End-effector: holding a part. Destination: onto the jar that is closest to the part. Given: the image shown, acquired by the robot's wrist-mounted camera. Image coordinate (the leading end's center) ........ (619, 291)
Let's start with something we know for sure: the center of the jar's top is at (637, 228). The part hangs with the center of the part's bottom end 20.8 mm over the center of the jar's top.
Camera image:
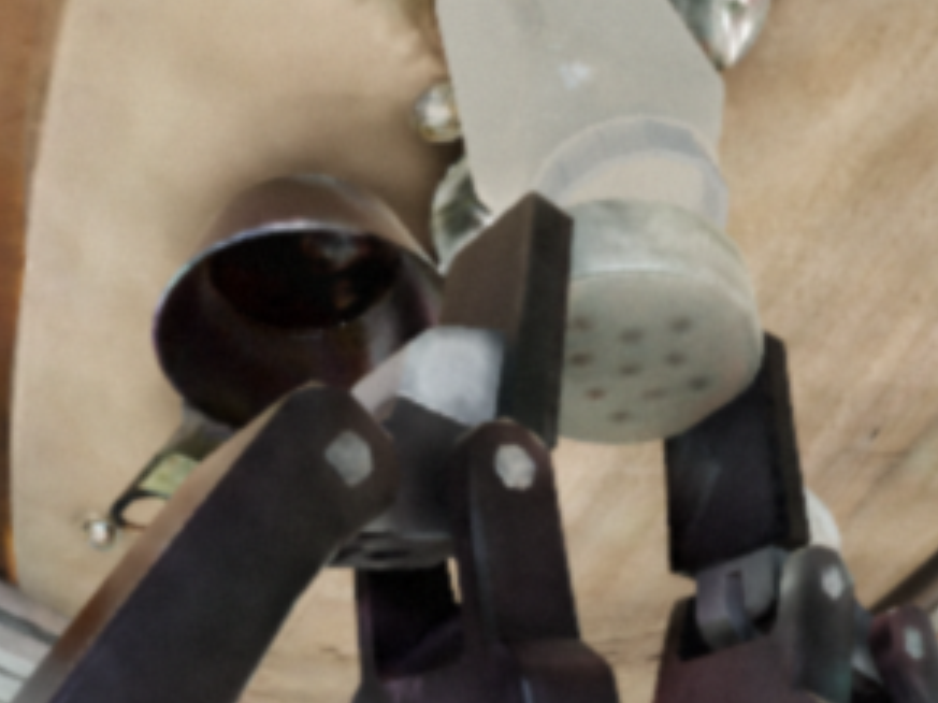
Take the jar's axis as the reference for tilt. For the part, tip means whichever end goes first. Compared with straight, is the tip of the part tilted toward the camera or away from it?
The tip is tilted 3.9° away from the camera.
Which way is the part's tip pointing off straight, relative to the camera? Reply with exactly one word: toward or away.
away
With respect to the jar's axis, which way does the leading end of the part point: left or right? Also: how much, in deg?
11.7 deg right
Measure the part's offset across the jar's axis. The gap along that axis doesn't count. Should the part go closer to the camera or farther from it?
Farther
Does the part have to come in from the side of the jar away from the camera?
No
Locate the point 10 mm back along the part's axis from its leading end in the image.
(623, 339)
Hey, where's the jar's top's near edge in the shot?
(610, 157)
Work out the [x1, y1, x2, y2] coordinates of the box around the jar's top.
[542, 148, 729, 298]
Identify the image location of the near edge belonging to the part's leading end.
(579, 196)
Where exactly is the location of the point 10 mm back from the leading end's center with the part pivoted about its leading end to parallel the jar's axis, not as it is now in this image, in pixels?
(637, 337)
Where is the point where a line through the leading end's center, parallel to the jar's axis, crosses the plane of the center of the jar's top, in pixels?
(586, 207)
